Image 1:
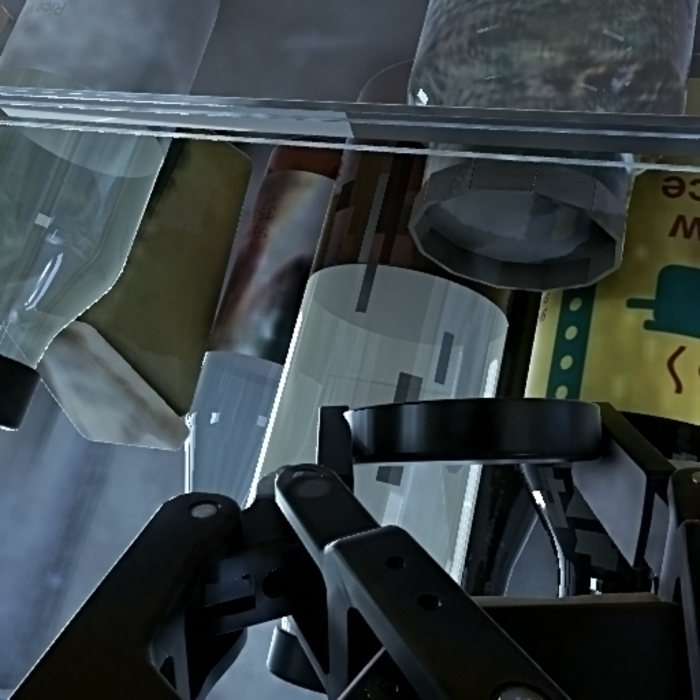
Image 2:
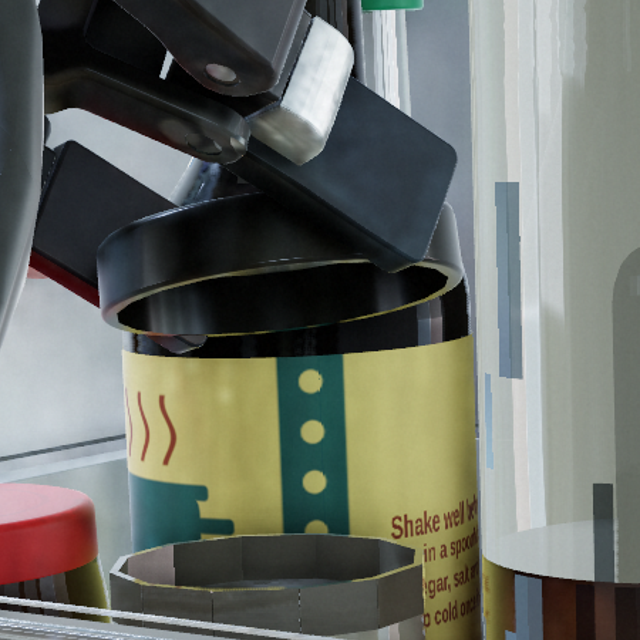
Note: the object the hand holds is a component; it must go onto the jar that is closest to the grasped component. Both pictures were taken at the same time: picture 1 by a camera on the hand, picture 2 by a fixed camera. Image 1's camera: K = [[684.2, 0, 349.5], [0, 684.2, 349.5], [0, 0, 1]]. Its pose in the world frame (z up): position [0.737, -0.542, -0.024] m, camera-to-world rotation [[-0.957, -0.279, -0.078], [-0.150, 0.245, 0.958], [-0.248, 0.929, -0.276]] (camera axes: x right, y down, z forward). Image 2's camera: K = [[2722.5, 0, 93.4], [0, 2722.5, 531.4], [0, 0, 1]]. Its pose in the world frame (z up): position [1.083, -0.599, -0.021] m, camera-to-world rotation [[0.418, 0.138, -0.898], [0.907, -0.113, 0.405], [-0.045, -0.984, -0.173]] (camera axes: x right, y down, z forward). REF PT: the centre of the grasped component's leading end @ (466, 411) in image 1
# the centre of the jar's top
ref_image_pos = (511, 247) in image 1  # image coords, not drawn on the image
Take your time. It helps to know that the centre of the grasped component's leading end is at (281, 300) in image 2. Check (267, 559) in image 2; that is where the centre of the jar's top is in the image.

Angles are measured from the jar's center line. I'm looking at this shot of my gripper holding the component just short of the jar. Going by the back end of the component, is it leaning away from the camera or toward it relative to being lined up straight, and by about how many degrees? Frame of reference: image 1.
Away from the camera, 8.2°
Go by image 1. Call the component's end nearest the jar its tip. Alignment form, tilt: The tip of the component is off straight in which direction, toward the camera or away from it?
The tip is off straight by 8.2° toward the camera.
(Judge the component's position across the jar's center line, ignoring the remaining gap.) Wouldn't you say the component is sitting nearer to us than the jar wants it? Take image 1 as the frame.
No
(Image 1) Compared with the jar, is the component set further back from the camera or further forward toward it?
Further back
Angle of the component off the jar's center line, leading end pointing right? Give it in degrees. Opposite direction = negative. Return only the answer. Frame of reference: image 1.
-14.3
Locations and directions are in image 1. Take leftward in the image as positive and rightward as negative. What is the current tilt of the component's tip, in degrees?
14.3°
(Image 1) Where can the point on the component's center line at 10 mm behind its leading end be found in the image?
(469, 454)
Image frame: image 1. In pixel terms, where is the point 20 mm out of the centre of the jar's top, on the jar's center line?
(496, 321)
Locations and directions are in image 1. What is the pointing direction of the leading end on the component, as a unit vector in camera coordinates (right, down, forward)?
[-0.02, -0.98, 0.18]
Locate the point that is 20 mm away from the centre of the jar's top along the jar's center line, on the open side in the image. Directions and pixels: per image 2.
(263, 438)
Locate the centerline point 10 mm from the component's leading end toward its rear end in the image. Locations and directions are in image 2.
(275, 240)
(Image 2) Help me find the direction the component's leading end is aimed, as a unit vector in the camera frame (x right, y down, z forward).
[0.10, 0.99, -0.11]
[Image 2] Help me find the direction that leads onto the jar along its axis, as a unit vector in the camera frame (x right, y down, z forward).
[0.05, 0.98, 0.17]
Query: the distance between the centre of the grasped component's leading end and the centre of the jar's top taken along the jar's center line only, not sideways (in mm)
42.5
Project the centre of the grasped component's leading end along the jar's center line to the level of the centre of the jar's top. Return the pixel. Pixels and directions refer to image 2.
(290, 558)
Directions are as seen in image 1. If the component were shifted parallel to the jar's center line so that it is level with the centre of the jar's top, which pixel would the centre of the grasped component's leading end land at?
(500, 250)
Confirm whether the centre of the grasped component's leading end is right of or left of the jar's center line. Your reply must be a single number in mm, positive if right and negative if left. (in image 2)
3.7
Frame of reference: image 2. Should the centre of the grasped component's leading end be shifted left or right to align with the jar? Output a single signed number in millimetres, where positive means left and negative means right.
3.7
